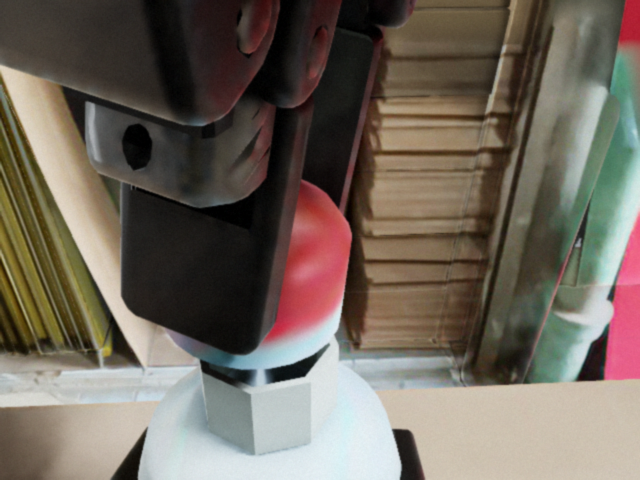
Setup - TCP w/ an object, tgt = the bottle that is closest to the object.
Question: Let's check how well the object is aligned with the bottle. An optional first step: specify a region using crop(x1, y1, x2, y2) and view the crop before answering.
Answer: crop(100, 190, 380, 470)
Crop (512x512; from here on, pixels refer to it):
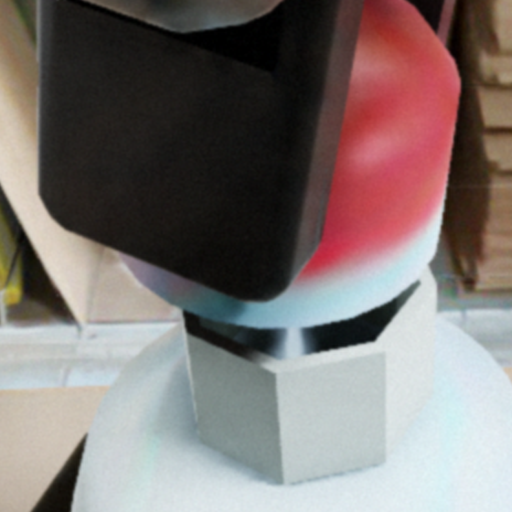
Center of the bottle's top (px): (302, 271)
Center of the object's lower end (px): (279, 215)
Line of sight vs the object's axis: 52°
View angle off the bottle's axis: 47°
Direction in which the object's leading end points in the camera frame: [-0.11, 0.85, 0.51]
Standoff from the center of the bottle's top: 6.4 mm
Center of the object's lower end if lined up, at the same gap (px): (299, 220)
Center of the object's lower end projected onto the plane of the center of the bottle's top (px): (283, 266)
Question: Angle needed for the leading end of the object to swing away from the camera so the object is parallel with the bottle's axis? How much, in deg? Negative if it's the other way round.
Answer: 2
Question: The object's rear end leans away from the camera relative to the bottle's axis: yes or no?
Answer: Yes
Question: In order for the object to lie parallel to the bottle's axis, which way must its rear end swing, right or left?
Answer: Left
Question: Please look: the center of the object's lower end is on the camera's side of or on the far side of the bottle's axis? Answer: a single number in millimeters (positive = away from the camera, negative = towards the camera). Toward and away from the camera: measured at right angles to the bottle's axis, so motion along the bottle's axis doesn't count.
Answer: 1.0
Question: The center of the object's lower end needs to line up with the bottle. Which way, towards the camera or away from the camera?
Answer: Towards
